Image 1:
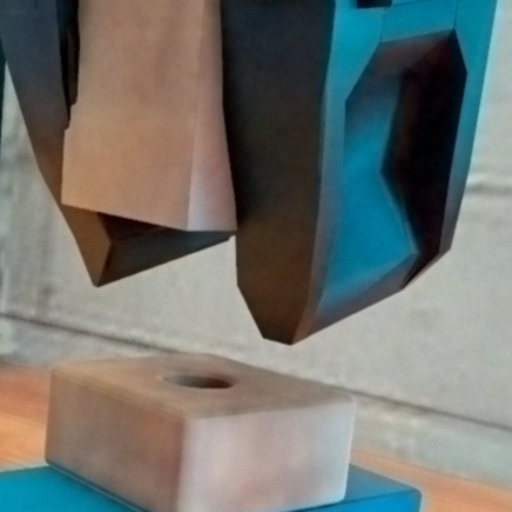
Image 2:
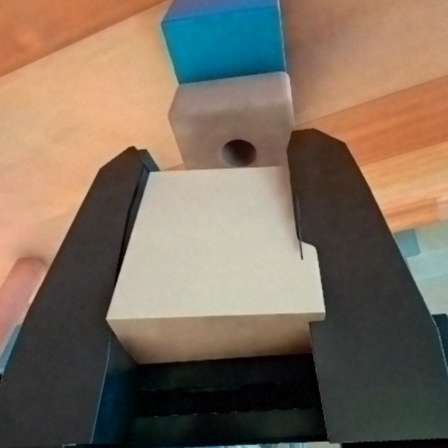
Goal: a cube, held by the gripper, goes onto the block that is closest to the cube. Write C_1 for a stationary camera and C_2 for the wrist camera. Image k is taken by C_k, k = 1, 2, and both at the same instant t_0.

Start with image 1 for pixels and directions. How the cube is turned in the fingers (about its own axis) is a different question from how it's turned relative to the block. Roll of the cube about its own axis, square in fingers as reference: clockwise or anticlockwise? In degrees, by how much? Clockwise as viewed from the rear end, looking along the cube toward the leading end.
6° clockwise
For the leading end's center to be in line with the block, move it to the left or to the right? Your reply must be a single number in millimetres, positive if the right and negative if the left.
0
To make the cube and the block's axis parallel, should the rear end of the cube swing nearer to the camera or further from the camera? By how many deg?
1° further
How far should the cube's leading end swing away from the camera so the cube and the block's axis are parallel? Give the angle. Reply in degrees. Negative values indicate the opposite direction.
-1
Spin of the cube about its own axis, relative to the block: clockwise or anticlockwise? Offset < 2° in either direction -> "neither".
clockwise
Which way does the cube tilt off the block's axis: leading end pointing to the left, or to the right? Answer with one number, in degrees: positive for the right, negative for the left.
1
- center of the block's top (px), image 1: (200, 378)
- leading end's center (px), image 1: (214, 217)
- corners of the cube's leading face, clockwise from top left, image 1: (60, 203), (236, 206), (381, 231), (186, 231)
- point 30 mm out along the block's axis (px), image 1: (222, 143)
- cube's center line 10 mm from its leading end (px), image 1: (221, 136)
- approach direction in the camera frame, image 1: [-0.07, 0.98, 0.20]
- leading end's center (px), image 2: (233, 216)
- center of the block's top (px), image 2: (238, 153)
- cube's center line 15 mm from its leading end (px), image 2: (230, 280)
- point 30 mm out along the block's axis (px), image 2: (230, 252)
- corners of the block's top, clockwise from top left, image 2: (163, 113), (291, 97), (301, 188), (194, 198)
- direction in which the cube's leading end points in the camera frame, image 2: [-0.01, -0.65, 0.76]
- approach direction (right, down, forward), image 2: [0.01, -0.63, 0.78]
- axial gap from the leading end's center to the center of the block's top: 21 mm
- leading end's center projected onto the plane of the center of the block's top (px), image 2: (238, 154)
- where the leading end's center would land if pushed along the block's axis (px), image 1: (199, 378)
